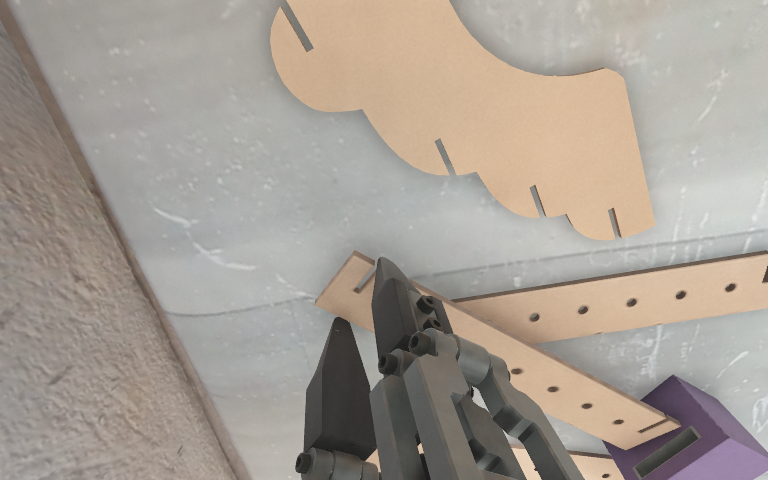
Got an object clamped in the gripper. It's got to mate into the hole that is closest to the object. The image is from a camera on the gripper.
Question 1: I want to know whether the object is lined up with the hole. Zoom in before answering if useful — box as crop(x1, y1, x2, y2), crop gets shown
crop(428, 140, 768, 480)
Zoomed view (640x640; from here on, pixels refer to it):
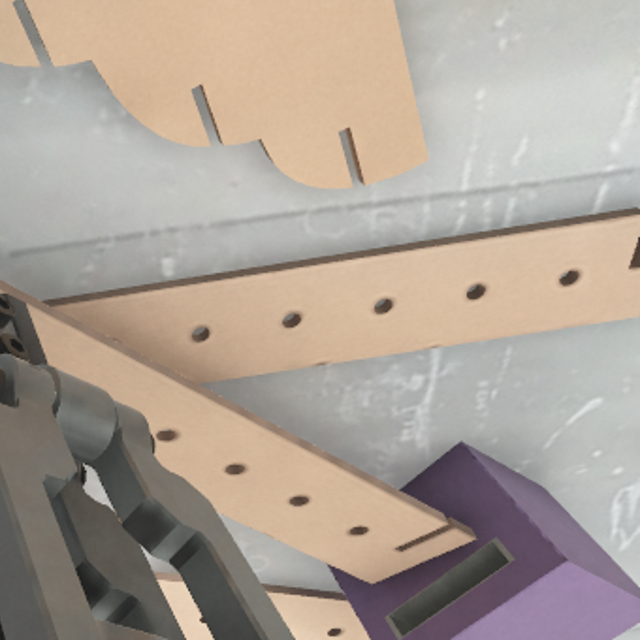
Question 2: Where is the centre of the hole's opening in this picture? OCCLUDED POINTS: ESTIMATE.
(446, 589)
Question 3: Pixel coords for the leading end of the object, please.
(419, 557)
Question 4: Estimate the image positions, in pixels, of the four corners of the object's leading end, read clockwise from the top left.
(367, 574), (471, 528), (477, 538), (371, 584)
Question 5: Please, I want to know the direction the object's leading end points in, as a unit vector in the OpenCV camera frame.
[0.84, 0.46, 0.28]
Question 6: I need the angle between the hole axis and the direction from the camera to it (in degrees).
33°
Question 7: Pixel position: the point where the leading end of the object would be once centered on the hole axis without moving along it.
(437, 585)
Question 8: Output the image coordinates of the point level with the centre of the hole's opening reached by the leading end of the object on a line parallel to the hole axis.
(428, 561)
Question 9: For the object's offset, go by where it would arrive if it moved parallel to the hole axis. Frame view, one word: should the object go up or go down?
down
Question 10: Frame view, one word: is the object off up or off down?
up
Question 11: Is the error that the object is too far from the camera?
Yes
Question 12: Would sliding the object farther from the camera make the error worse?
Yes
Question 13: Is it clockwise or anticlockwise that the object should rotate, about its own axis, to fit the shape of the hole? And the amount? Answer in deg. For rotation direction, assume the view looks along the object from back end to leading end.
Anticlockwise, 11°
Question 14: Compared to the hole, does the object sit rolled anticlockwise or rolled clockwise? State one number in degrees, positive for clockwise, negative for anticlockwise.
+11
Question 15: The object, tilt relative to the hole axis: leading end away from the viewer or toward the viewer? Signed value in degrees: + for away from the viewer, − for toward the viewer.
0
